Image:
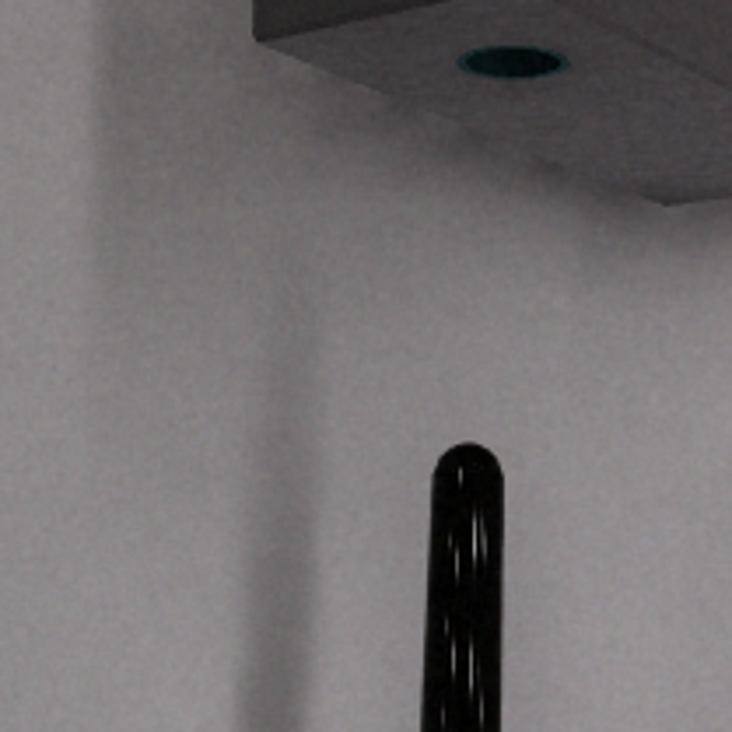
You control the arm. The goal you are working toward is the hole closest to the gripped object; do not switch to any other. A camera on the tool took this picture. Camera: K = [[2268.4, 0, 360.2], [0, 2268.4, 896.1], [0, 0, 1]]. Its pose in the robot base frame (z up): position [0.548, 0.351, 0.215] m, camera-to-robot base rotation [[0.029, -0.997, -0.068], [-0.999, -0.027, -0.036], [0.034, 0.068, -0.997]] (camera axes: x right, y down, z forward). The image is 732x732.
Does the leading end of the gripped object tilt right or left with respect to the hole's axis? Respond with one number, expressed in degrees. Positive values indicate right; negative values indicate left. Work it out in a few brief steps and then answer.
Leading end at (468, 443)
10 mm back along its center line: (465, 574)
If it were straight, that would be at (464, 575)
The difference has a component of 0.8 px right
At about 13.11 px/mm, that's 0.8 / 13.11 = 0.1 mm
Its tail end leans asin(0.1 / 10) = 1° that way, so its leading end points left
Answer: -1

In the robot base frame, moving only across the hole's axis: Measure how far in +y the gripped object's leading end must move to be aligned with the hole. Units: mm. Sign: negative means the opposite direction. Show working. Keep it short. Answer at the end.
Move right ≈ 2.4 mm, along [0.00, -1.00, 0.08]
Move away from the camera ≈ -2.4 mm, along [0.00, -0.08, -1.00]
y: 2.4 × -1.0 + -2.4 × -0.08 = -2.2 mm
Answer: -2.2

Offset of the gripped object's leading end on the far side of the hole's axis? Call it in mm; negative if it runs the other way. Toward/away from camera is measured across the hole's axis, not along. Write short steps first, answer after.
Leading end at (468, 443), hole at (513, 62)
Gap along the axis ≈ 27.8 mm
Pushed straight in, it lands at (480, 71)
Its miss has a component of 9.4 px away from the camera
Scale that way ≈ 3.98 px/mm
Offset = 9.4 / 3.98 = 2.4 mm
Answer: 2.4

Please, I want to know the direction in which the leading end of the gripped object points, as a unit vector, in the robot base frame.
[0.99, 0.00, -0.10]

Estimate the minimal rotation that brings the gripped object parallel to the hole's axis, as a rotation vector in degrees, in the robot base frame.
[0, -6, 0]

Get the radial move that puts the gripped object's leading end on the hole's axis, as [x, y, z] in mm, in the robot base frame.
[0.0, -2.2, 2.5]

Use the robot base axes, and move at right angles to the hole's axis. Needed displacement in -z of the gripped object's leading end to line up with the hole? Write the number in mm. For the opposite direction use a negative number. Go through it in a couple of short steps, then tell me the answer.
Move right ≈ 2.4 mm, along [0.00, -1.00, 0.08]
Move away from the camera ≈ -2.4 mm, along [0.00, -0.08, -1.00]
z: 2.4 × 0.08 + -2.4 × -1.0 = 2.6 mm
Answer: -2.6

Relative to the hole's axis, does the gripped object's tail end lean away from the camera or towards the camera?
Towards

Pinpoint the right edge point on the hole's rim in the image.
(560, 63)

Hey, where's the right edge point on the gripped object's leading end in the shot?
(500, 444)

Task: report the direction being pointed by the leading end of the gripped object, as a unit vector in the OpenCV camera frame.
[0.03, -1.00, 0.04]

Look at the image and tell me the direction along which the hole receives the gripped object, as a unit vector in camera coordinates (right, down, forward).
[0.03, -1.00, -0.07]

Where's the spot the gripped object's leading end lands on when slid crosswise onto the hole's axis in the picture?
(500, 440)
